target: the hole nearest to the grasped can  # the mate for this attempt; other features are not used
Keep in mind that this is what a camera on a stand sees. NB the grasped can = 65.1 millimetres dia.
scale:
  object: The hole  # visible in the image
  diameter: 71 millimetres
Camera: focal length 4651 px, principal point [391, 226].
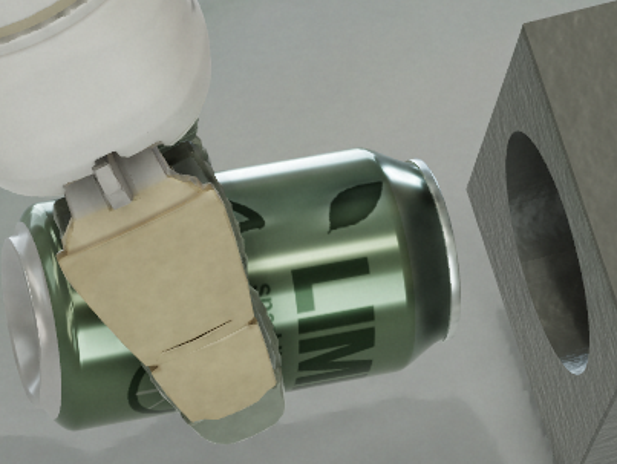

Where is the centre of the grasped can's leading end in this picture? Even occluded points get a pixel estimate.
[432, 249]

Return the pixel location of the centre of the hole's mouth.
[546, 252]

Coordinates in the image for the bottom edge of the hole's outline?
[578, 374]

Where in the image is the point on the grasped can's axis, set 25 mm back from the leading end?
[349, 264]

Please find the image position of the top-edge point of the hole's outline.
[515, 131]

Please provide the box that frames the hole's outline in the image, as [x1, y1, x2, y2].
[505, 131, 589, 374]

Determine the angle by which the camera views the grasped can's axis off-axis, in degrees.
75.5

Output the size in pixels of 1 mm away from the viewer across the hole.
0.8

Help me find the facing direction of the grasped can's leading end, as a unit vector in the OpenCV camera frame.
[0.96, -0.17, 0.24]

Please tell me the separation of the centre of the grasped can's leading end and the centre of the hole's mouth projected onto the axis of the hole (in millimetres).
27.1

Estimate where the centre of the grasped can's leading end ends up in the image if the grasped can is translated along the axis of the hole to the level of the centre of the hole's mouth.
[522, 226]

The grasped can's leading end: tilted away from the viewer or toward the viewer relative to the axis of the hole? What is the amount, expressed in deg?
2.8° away

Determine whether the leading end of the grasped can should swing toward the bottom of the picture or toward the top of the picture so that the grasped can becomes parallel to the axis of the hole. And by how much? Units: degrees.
4.2° up

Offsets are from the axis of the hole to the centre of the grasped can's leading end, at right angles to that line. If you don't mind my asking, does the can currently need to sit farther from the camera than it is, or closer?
closer

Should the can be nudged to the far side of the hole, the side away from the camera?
No
